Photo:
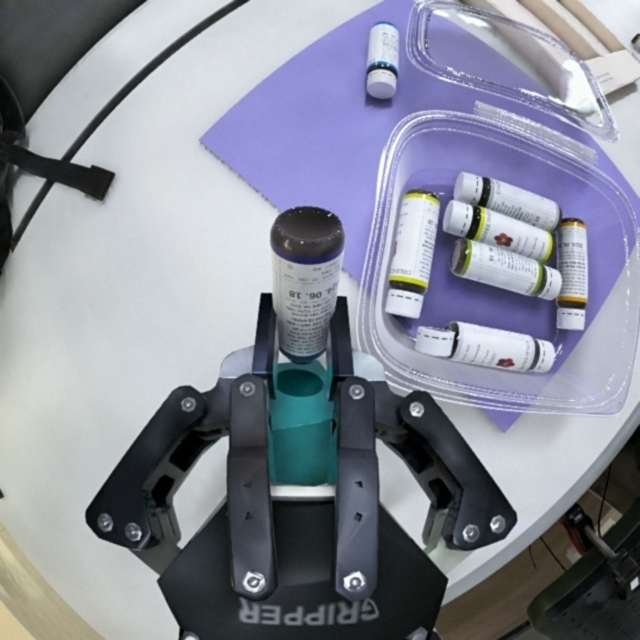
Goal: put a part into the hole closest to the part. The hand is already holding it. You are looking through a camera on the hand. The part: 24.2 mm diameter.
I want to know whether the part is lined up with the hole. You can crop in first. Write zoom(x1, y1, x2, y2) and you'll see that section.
zoom(90, 190, 400, 500)
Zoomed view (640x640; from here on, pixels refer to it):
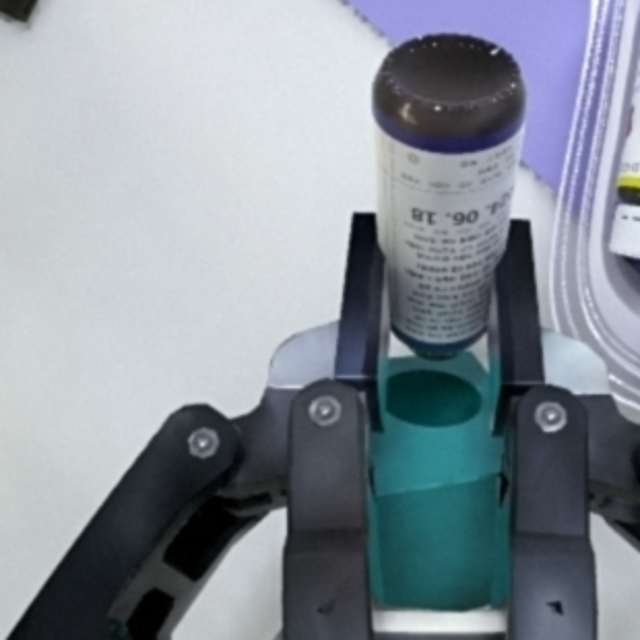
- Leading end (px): [437, 330]
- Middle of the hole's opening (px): [430, 396]
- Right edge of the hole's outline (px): [482, 401]
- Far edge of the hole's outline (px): [432, 370]
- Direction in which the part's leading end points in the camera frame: [-0.07, 0.63, 0.77]
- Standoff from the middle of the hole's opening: 19 mm
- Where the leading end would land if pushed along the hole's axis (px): [430, 401]

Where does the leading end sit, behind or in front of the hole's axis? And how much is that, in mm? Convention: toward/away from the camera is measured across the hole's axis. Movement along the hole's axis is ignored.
2 mm in front

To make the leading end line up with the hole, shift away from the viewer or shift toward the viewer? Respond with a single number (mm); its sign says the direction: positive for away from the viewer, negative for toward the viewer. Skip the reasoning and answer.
2

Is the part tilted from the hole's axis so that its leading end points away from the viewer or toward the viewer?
Away

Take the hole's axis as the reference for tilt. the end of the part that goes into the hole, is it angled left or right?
right

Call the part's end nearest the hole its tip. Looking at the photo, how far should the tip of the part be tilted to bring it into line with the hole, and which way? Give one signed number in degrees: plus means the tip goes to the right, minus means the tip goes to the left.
-2°
